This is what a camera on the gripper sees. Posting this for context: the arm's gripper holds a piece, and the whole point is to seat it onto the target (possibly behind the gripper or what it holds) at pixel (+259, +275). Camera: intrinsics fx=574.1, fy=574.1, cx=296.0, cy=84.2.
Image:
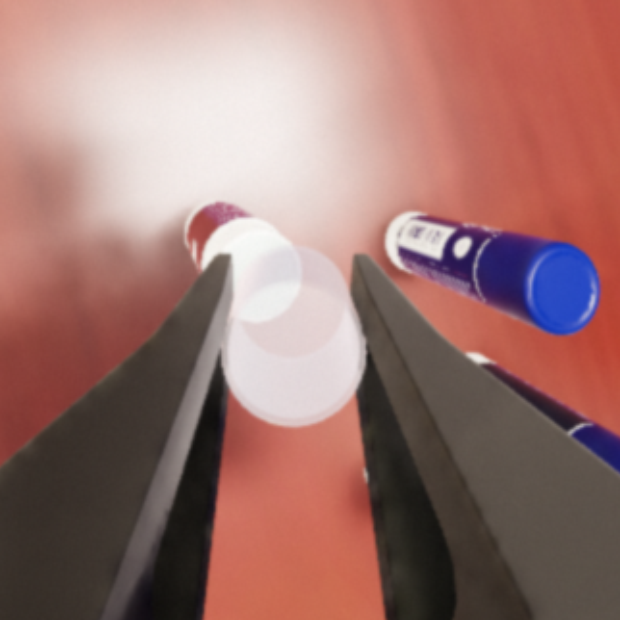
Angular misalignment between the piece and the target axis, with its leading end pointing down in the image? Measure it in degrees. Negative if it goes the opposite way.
-6
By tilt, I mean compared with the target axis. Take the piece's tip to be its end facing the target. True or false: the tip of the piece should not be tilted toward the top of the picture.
True
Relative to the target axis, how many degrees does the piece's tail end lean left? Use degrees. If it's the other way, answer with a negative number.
13
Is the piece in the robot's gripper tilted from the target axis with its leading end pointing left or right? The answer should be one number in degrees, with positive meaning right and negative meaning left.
13
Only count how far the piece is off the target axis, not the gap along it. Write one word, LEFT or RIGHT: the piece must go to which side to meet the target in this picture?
LEFT
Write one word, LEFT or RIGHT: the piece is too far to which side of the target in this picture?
RIGHT
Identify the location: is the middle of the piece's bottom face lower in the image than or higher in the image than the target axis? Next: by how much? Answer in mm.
2.0 mm lower
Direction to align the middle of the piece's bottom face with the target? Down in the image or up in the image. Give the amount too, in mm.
2.0 mm up
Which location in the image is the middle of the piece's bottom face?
(291, 303)
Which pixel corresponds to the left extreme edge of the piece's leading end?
(233, 302)
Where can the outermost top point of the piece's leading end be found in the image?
(291, 244)
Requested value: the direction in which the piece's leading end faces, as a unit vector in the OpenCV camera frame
[-0.03, 0.02, 1.00]
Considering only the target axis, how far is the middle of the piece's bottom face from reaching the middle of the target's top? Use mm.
20.5 mm
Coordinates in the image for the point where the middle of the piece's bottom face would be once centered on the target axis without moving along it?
(277, 294)
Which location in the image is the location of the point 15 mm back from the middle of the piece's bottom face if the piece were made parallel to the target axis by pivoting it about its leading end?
(310, 322)
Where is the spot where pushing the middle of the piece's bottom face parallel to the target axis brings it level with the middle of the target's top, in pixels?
(271, 283)
